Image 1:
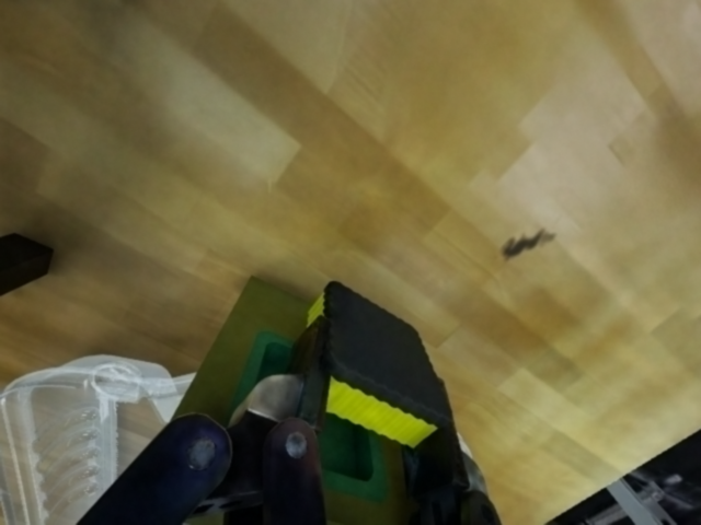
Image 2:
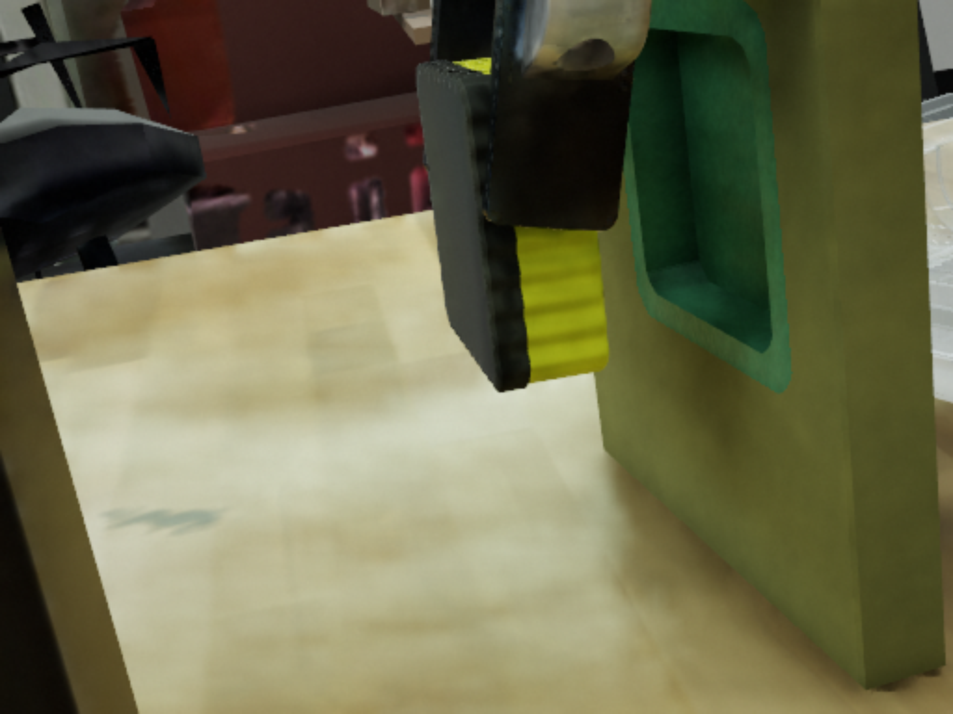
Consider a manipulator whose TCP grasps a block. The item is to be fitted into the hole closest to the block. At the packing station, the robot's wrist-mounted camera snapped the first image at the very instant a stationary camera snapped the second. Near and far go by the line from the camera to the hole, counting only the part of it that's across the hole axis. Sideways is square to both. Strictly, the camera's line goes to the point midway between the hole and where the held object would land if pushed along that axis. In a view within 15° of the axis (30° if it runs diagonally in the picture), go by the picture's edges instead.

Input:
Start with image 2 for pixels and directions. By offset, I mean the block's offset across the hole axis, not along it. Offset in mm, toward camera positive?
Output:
-7 mm
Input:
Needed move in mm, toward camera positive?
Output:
7 mm
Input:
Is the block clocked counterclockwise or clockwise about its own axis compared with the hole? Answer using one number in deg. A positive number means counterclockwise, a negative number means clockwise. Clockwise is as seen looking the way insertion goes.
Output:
1
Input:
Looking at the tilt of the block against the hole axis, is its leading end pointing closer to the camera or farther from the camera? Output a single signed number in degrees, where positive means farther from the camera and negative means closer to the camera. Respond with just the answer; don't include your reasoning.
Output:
-4
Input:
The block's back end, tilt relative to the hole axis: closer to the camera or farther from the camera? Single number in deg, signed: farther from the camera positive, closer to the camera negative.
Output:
4
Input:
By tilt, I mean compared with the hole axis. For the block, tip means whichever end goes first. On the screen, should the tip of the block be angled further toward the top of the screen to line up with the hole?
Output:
Yes
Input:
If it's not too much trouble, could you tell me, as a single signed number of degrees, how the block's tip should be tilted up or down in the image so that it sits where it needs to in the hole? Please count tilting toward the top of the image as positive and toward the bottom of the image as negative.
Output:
+3°
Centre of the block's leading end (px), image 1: (356, 371)
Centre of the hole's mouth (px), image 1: (314, 401)
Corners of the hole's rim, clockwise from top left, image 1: (268, 338), (360, 377), (375, 484), (237, 442)
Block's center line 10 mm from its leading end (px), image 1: (371, 355)
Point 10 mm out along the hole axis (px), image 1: (326, 385)
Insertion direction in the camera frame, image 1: [-0.52, 0.80, 0.30]
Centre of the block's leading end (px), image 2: (559, 203)
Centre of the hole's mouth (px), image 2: (690, 181)
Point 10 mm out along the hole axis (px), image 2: (638, 192)
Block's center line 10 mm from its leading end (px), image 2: (504, 211)
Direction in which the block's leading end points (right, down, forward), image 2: [0.97, -0.17, 0.15]
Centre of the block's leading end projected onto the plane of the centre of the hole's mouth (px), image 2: (673, 178)
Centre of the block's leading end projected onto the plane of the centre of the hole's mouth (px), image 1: (329, 406)
